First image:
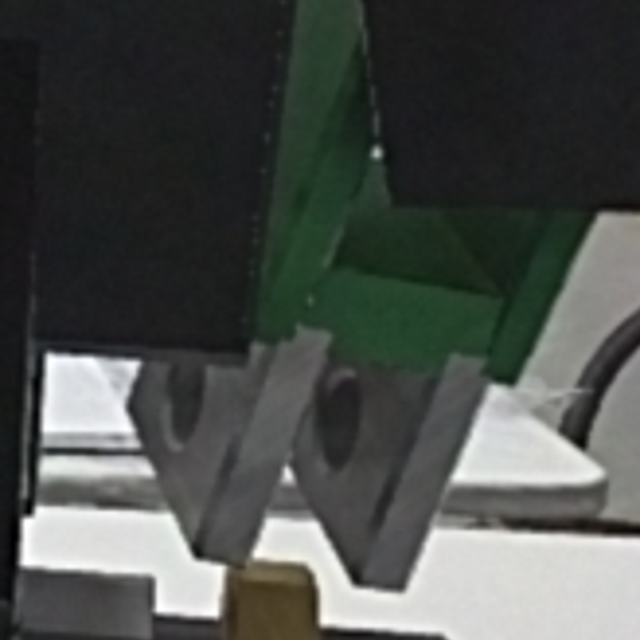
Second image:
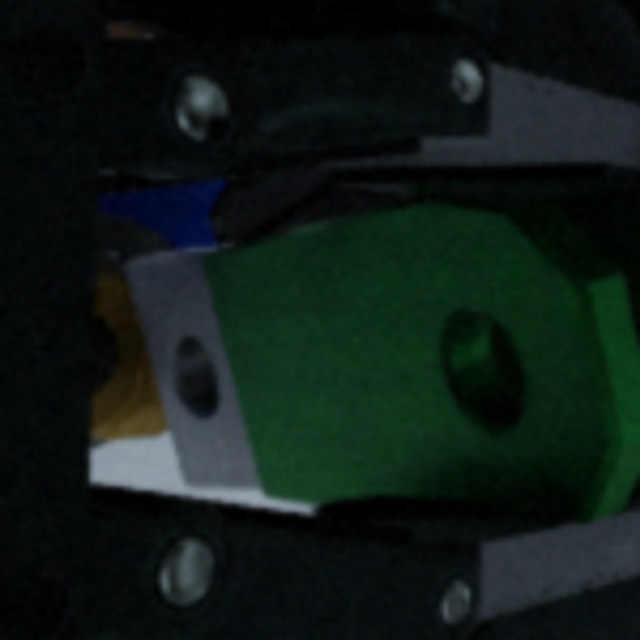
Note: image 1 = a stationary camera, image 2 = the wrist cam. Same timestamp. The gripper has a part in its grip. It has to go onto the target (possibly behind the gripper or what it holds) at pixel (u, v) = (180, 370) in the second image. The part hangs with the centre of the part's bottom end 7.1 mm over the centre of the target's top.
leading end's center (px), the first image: (257, 501)
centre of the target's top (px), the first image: (272, 570)
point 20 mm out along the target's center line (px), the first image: (285, 351)
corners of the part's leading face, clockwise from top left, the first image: (118, 411), (319, 445), (408, 601), (188, 564)
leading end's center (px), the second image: (248, 354)
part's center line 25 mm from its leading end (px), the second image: (371, 348)
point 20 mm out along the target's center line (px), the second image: (314, 409)
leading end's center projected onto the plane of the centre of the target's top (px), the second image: (202, 341)
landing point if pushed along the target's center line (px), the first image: (253, 579)
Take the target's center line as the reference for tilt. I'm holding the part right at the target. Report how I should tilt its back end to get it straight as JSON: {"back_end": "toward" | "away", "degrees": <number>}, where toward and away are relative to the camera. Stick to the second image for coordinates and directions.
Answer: {"back_end": "away", "degrees": 18}
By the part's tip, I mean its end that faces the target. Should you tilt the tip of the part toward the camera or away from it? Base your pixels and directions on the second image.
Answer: toward
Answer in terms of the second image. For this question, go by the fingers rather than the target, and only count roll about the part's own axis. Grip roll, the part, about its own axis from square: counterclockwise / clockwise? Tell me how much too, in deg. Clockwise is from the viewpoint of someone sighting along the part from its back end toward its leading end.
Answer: 14° counterclockwise
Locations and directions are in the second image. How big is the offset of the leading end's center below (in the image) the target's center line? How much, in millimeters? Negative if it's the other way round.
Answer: -3.8
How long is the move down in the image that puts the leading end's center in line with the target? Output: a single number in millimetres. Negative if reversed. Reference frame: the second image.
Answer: 3.8
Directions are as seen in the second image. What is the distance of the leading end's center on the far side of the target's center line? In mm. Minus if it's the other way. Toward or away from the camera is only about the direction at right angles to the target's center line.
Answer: 0.8
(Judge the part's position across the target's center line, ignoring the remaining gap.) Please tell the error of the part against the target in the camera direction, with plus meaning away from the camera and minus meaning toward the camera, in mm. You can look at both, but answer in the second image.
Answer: +0.8 mm
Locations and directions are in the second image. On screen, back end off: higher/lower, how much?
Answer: Higher, 9°
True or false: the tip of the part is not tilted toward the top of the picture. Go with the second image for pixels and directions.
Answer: True
